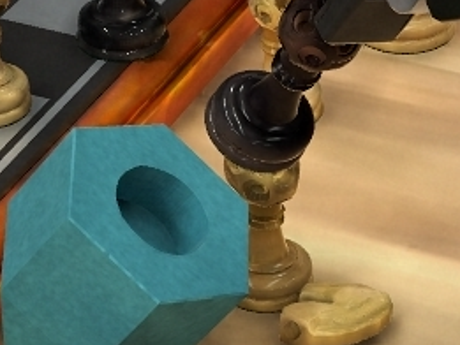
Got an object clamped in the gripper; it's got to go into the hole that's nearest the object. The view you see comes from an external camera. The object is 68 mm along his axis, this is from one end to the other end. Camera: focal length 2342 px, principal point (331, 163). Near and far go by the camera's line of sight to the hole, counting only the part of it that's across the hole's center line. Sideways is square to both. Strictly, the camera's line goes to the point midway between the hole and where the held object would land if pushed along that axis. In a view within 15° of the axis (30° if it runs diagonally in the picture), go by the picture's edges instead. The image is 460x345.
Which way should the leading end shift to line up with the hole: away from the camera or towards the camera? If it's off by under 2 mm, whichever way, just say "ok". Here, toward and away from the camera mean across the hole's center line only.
Away

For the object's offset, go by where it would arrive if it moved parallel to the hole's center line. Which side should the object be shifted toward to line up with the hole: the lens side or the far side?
the far side

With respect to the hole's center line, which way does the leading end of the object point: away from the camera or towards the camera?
Away

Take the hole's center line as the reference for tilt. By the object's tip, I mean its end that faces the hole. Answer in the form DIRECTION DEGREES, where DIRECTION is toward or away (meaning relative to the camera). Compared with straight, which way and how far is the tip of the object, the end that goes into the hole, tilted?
away 10.5

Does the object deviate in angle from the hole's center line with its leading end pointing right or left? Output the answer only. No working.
Right

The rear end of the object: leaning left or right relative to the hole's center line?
Left
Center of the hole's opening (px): (162, 210)
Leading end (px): (253, 129)
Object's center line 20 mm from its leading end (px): (284, 84)
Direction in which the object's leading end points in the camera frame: [-0.40, 0.56, 0.73]
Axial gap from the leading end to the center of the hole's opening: 47.7 mm
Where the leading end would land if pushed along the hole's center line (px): (155, 232)
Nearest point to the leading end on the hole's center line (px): (260, 107)
